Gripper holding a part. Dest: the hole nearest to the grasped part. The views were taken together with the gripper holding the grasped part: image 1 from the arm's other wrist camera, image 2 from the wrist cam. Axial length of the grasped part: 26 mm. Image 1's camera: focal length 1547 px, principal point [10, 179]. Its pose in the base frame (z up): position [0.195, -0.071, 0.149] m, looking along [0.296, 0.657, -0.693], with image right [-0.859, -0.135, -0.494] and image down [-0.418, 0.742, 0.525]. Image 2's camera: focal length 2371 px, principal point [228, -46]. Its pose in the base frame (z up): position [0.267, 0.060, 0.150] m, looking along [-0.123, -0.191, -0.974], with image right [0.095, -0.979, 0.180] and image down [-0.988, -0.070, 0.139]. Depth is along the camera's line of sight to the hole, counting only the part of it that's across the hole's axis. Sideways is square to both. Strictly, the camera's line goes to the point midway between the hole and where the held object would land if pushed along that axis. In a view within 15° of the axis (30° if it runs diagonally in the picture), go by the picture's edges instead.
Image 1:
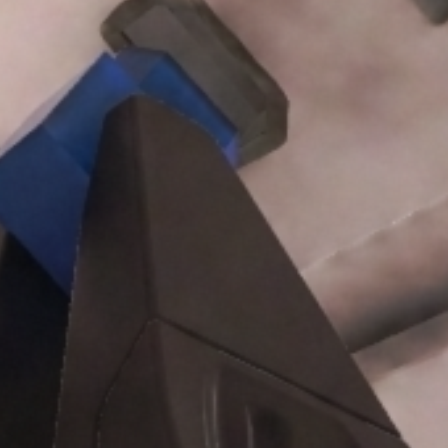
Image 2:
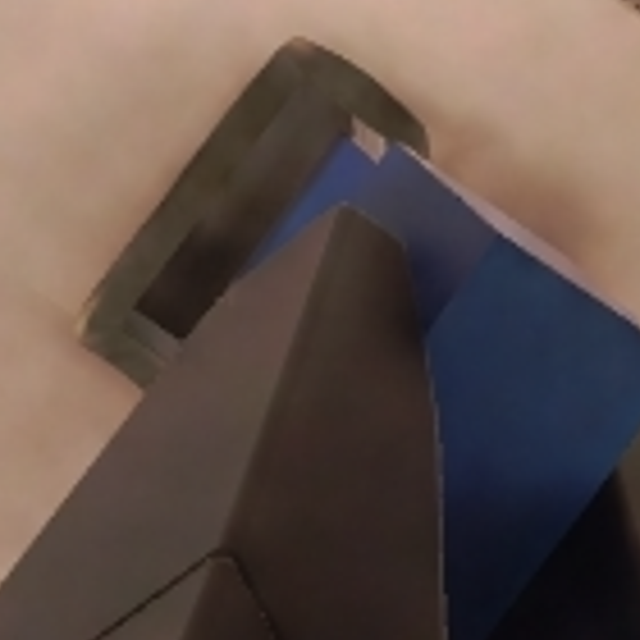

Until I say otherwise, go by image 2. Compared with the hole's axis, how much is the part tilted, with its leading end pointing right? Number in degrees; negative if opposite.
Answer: -4
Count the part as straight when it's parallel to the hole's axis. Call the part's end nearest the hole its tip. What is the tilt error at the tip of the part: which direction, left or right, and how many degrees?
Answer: Left, 4°
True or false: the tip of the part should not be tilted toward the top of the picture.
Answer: True
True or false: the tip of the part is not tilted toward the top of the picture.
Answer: False
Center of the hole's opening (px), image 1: [201, 75]
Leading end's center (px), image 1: [175, 112]
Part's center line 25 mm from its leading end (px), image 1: [79, 234]
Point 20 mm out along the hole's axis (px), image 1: [120, 170]
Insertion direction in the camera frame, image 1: [0.49, -0.52, 0.69]
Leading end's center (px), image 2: [310, 297]
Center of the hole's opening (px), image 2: [274, 249]
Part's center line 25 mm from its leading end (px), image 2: [459, 477]
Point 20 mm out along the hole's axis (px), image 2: [352, 350]
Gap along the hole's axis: 8.3 mm
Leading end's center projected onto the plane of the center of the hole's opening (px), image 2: [280, 258]
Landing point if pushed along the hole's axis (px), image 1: [207, 74]
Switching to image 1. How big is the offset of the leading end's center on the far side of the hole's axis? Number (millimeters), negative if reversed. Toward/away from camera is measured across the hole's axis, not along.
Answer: -0.6
